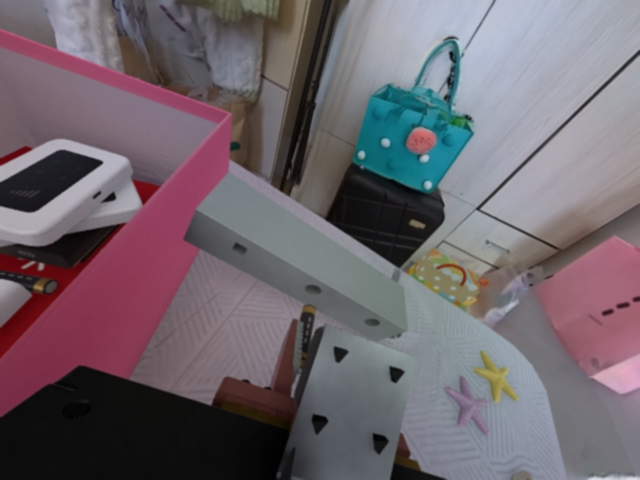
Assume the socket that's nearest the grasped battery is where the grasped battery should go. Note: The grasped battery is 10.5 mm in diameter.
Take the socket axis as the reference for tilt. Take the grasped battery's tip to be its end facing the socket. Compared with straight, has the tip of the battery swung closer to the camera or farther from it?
farther
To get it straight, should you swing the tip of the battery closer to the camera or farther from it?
closer
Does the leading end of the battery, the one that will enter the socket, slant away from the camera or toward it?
away
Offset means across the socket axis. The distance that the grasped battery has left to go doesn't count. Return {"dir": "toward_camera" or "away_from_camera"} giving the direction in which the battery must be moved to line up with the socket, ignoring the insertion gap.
{"dir": "away_from_camera"}
